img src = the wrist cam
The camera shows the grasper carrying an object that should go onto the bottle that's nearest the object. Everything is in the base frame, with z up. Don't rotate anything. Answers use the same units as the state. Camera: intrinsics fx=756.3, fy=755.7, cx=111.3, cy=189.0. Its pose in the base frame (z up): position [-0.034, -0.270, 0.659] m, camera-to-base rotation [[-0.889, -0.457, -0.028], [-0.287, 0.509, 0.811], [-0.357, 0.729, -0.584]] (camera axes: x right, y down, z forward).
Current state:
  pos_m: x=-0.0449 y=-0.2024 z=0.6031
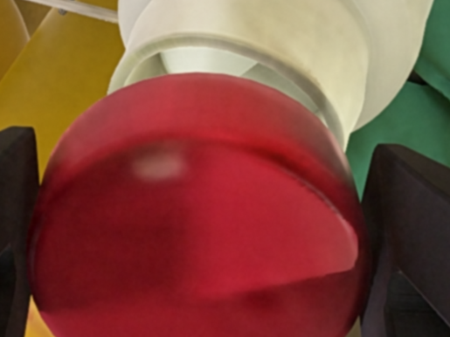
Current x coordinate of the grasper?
-0.0449
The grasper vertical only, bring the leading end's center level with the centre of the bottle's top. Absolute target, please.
x=-0.0449 y=-0.2024 z=0.5896
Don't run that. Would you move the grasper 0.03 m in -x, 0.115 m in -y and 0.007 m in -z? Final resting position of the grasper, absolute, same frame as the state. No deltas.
x=-0.0749 y=-0.3174 z=0.5961
